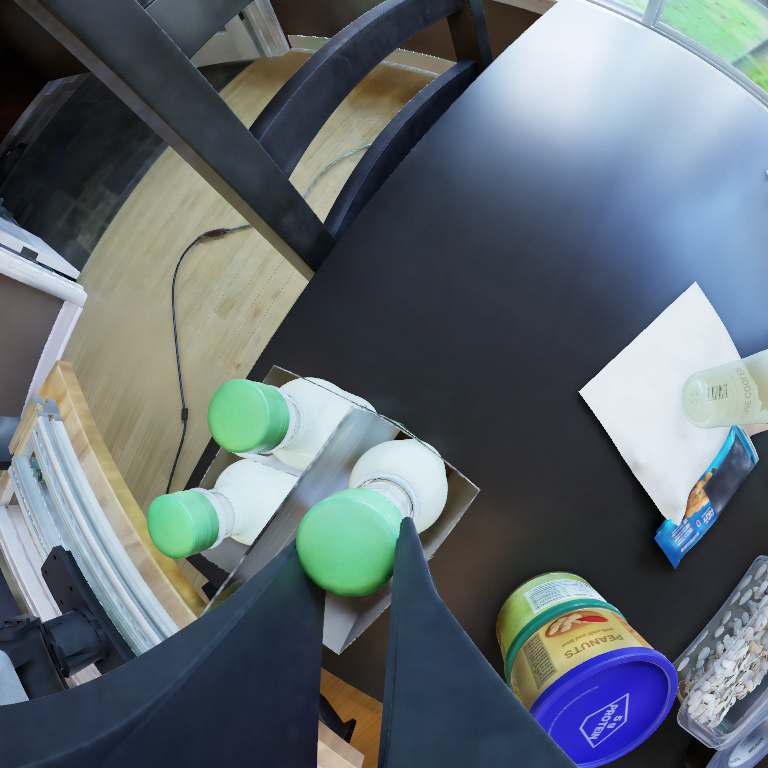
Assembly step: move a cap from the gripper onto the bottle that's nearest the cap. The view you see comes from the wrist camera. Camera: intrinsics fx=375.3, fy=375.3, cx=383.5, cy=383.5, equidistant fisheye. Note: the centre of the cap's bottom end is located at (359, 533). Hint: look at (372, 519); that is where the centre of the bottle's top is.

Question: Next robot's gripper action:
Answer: It's lined up and straight, so push it straight on.
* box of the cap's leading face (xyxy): [314, 488, 407, 577]
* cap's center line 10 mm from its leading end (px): (351, 542)
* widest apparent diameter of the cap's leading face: 94 px
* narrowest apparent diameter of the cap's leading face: 88 px
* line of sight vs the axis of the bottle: 16°
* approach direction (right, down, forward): [0.15, 0.14, 0.98]
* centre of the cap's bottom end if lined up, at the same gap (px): (363, 530)
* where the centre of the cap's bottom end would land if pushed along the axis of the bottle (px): (369, 523)
